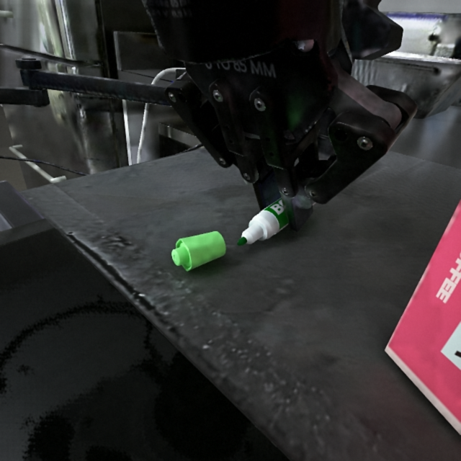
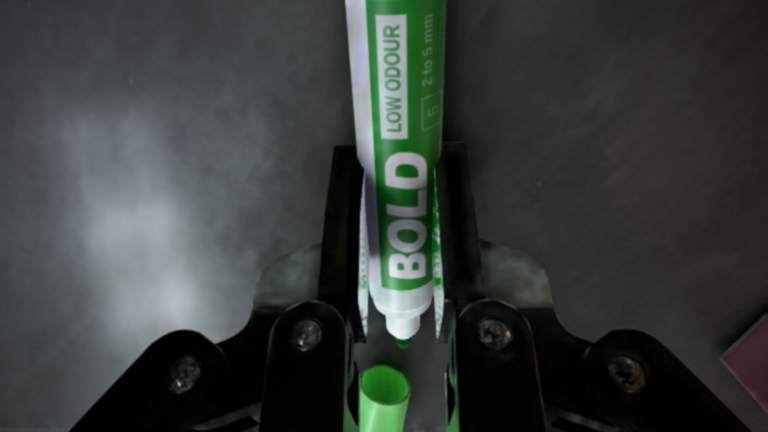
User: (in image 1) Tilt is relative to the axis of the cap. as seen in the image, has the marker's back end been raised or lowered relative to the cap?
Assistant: it's been raised.
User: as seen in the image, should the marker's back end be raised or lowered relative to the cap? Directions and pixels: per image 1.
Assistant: it should be lowered.
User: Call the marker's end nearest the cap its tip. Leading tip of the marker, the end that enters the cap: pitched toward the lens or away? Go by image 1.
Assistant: Toward the lens
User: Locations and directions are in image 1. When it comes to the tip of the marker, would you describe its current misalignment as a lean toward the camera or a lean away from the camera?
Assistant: Toward
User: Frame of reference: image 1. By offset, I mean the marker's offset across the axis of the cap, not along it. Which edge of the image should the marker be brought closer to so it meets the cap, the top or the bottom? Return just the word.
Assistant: top
